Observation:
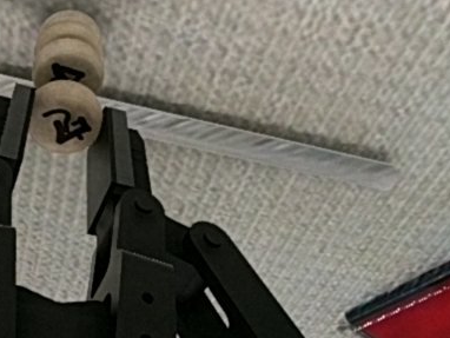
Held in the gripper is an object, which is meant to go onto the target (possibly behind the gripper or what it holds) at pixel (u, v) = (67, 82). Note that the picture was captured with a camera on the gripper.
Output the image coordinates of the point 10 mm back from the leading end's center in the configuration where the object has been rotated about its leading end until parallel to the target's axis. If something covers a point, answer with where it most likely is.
(63, 126)
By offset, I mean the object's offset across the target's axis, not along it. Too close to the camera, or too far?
Too far.
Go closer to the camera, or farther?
Closer.
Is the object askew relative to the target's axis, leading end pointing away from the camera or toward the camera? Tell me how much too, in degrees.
Away, 1°
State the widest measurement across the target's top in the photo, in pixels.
68 px
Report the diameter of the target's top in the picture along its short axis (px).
56 px
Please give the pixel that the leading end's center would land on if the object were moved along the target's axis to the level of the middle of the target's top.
(66, 96)
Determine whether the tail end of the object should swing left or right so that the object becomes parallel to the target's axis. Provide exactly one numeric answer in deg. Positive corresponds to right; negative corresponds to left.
0
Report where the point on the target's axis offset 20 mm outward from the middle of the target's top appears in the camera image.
(64, 119)
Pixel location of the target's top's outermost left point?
(33, 80)
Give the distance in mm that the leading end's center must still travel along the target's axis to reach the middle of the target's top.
6.6 mm
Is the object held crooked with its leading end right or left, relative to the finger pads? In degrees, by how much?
0°
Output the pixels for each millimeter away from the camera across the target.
2.4
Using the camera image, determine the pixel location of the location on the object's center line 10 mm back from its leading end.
(63, 125)
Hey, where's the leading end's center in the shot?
(65, 107)
